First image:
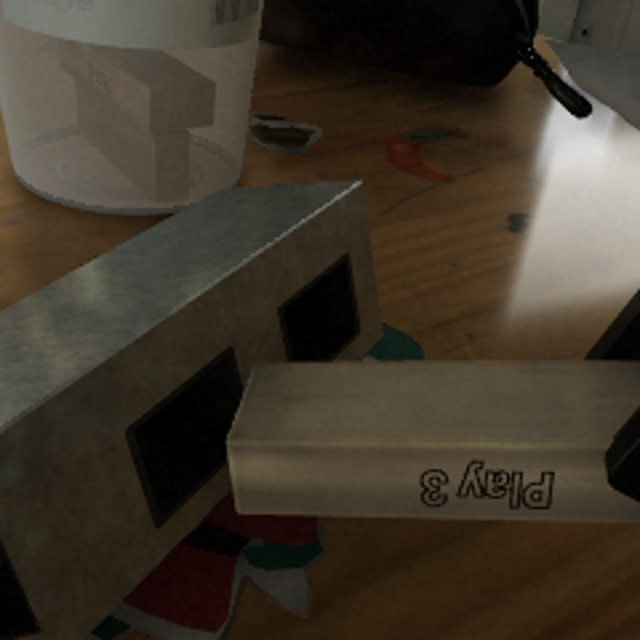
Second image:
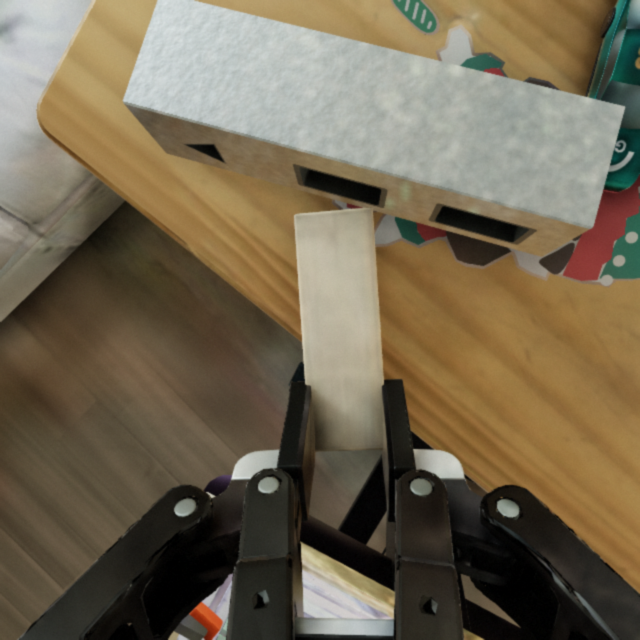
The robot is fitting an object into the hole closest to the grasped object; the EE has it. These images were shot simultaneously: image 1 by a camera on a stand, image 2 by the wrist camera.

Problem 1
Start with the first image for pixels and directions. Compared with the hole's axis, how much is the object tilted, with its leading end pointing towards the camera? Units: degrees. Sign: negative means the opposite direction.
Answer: 21
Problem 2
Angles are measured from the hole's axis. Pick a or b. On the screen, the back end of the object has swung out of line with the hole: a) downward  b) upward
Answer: b
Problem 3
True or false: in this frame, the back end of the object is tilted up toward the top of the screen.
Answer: True
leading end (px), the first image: (245, 435)
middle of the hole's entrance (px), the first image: (195, 433)
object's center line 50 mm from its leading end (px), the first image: (568, 438)
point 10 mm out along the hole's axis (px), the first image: (246, 439)
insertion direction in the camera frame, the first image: [-0.86, -0.13, 0.49]
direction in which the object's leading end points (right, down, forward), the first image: [-0.99, -0.02, 0.16]
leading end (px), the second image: (334, 214)
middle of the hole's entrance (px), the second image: (340, 187)
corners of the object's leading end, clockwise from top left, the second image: (293, 213), (372, 206), (372, 215), (300, 221)
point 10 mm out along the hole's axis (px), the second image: (331, 215)
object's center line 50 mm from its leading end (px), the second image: (344, 368)
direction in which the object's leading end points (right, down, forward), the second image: [-0.07, -1.00, -0.01]
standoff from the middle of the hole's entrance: 9.3 mm
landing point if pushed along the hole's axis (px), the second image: (342, 187)
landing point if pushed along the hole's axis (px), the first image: (198, 430)
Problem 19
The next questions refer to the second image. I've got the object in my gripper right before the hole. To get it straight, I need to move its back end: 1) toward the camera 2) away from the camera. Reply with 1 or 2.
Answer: 1
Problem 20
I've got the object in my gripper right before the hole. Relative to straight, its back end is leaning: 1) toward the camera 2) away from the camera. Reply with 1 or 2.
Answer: 2
